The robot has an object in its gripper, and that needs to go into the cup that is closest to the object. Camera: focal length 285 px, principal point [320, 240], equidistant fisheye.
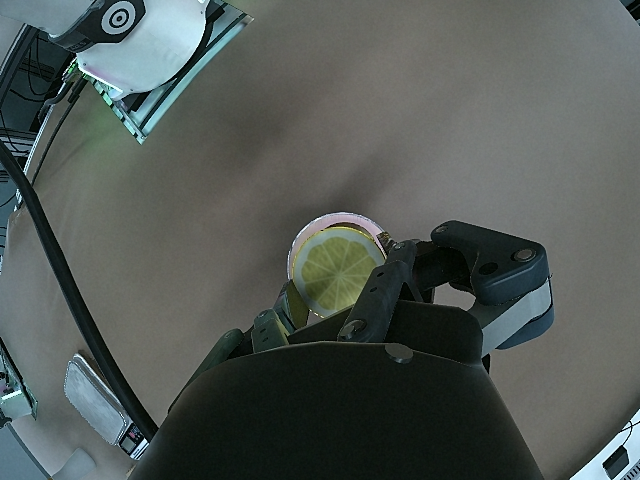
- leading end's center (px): [339, 274]
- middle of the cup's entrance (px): [342, 269]
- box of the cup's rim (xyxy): [289, 214, 396, 319]
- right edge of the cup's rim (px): [396, 269]
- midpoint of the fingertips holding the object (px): [337, 269]
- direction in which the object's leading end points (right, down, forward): [0.17, -0.09, 0.98]
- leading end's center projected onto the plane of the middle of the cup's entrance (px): [341, 268]
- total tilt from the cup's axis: 3 degrees
